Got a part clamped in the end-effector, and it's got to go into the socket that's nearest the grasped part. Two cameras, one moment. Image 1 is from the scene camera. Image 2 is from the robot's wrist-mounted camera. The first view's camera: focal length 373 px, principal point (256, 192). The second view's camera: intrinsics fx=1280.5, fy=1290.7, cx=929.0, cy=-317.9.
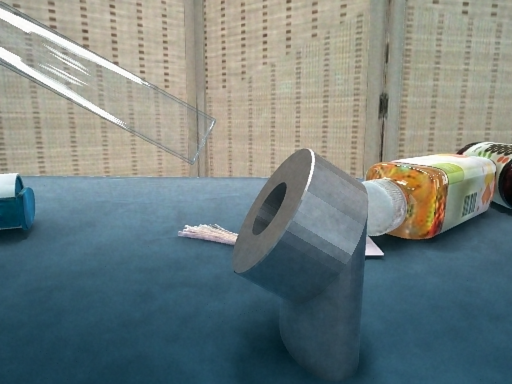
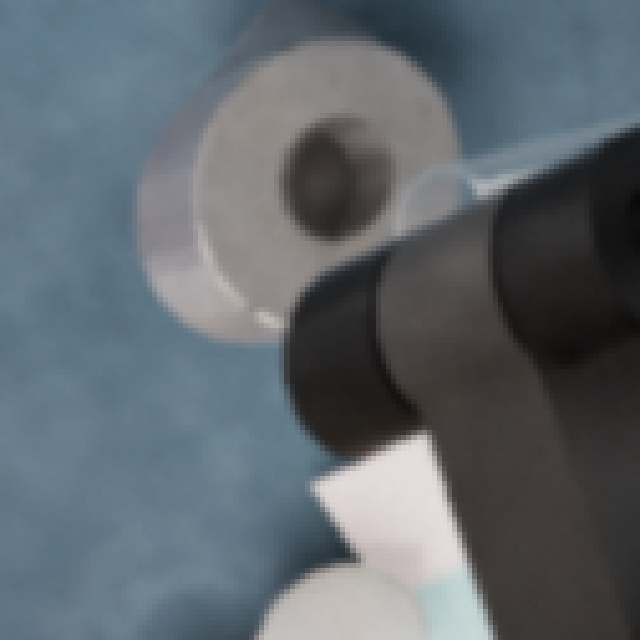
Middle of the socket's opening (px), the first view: (268, 208)
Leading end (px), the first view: (204, 142)
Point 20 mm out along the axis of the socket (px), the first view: (224, 182)
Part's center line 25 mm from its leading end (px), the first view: (145, 110)
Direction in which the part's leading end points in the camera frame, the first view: [0.87, 0.46, 0.15]
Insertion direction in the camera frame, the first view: [0.84, 0.50, 0.23]
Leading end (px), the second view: (442, 224)
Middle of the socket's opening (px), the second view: (340, 176)
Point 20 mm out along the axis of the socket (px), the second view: (395, 158)
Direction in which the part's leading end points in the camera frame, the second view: [-0.82, 0.34, 0.46]
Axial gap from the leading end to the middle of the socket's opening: 33 mm
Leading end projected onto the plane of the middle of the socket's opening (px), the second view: (345, 249)
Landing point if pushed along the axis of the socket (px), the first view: (274, 185)
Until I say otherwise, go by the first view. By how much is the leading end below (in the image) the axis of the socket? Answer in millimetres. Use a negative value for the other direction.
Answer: -9
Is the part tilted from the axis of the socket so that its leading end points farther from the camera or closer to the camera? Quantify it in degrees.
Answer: 4.1° closer
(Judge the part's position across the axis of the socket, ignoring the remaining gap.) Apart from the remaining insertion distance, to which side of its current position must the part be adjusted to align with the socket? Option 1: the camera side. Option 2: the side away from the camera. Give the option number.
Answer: 1
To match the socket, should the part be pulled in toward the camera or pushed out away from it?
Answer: Pulled in
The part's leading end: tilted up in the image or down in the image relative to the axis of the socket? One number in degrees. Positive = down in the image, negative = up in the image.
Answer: -3.1
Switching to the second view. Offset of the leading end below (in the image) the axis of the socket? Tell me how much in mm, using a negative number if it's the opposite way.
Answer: 14
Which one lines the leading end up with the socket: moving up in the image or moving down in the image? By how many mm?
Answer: 14 mm up
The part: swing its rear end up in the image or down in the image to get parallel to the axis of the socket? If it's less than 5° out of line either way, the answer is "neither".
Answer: neither
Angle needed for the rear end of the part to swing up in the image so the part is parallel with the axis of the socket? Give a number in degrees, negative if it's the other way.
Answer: 1.3
